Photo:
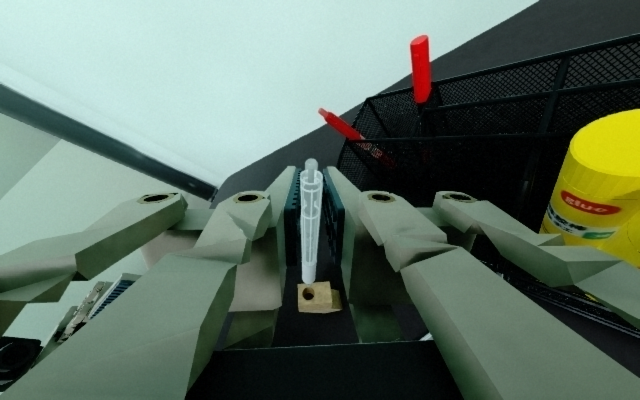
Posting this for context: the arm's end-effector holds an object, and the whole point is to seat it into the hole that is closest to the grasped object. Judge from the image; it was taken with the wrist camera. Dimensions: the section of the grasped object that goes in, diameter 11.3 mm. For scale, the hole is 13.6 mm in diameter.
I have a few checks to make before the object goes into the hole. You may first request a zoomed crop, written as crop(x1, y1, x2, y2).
crop(250, 230, 350, 330)
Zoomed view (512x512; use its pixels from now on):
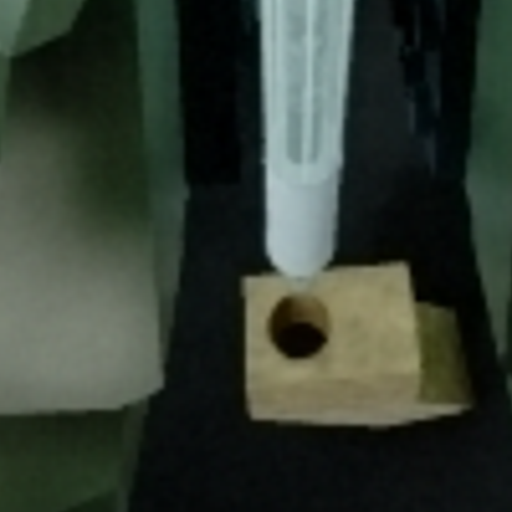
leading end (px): (300, 281)
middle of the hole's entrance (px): (299, 325)
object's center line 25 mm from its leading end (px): (301, 228)
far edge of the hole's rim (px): (298, 292)
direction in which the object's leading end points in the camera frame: [-0.05, 0.69, 0.72]
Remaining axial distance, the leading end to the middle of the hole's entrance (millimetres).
Unclear from this far: about 23 to 47 mm. A closer look would help.
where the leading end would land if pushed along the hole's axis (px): (301, 337)
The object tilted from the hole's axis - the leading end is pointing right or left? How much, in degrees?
1.0° left
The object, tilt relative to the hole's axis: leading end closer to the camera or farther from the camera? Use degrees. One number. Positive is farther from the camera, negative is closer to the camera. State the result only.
1.7
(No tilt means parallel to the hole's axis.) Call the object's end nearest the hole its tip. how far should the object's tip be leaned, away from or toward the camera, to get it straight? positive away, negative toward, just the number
-1.7°
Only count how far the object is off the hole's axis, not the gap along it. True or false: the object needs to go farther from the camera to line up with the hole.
True
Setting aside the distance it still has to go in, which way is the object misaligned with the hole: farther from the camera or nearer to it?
Nearer
